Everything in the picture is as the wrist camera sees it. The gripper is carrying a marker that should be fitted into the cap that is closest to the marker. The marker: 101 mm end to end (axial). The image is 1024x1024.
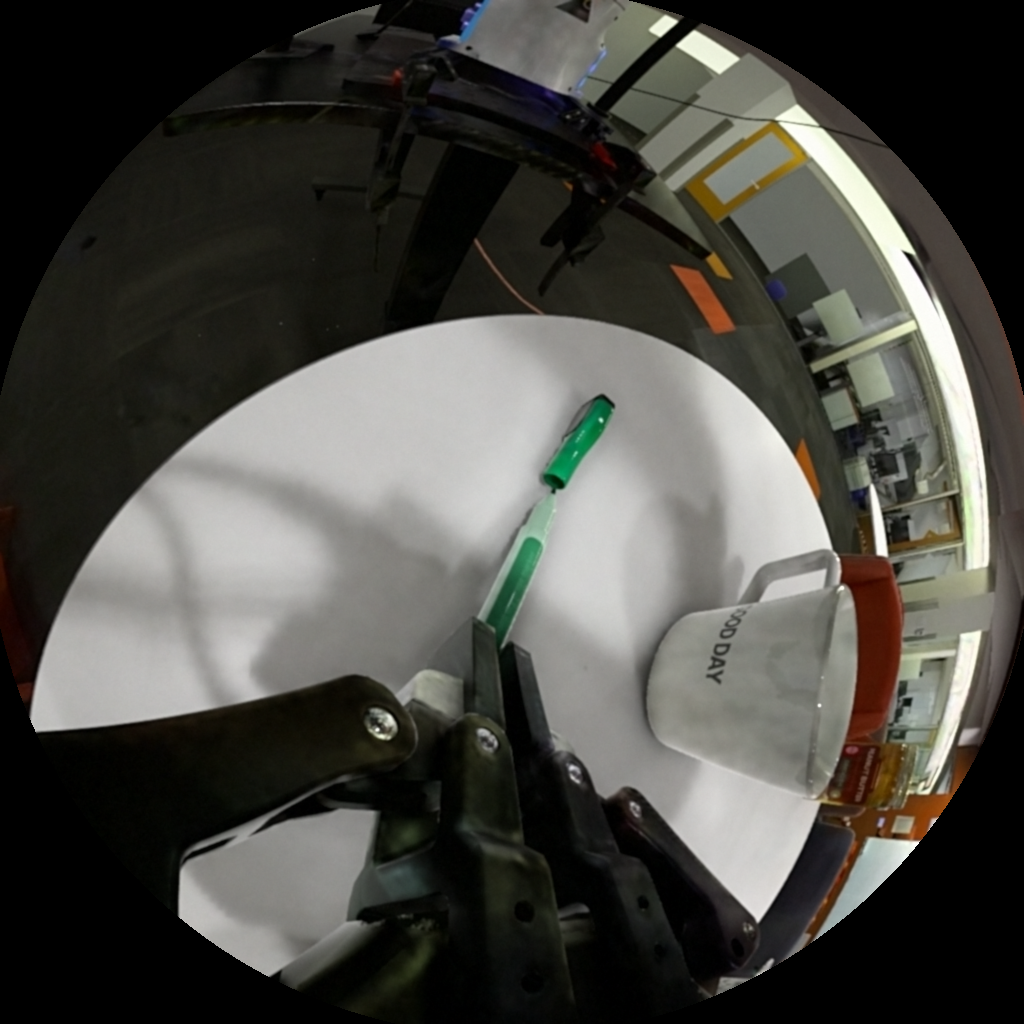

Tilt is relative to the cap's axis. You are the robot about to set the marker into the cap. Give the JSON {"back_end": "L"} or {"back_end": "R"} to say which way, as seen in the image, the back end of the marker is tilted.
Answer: {"back_end": "R"}
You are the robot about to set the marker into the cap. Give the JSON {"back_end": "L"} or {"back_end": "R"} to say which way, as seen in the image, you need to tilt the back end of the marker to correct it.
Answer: {"back_end": "L"}
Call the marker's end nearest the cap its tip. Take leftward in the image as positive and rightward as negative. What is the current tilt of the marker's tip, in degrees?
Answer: 4.5°
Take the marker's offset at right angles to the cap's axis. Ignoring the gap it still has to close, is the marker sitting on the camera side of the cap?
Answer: No
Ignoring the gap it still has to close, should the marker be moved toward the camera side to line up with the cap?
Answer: Yes
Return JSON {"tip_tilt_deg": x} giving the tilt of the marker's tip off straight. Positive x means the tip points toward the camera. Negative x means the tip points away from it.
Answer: {"tip_tilt_deg": -14.1}
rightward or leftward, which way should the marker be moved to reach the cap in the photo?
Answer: leftward
